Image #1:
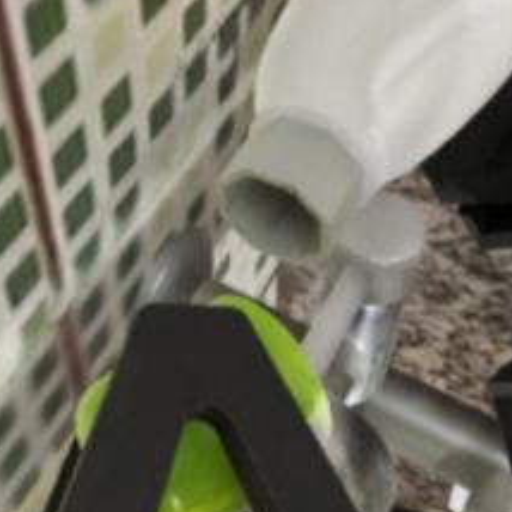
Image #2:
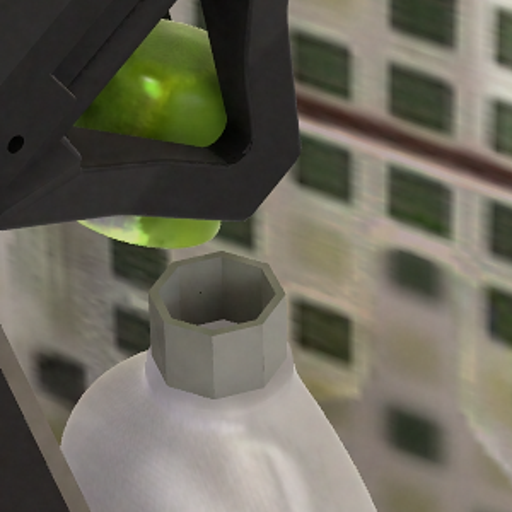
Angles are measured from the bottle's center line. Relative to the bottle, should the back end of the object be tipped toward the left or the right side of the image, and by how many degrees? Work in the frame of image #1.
Toward the right side, 22 degrees

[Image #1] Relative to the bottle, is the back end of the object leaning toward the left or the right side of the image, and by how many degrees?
Toward the left side, 22 degrees

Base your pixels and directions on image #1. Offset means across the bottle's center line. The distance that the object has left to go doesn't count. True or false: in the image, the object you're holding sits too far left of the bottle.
False

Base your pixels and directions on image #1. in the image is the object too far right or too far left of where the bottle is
too far right

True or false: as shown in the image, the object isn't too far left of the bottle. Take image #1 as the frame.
True

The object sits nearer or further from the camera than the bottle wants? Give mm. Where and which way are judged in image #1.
Further, 5.3 mm.

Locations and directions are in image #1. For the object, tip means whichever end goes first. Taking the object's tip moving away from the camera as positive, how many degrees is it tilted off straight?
2°
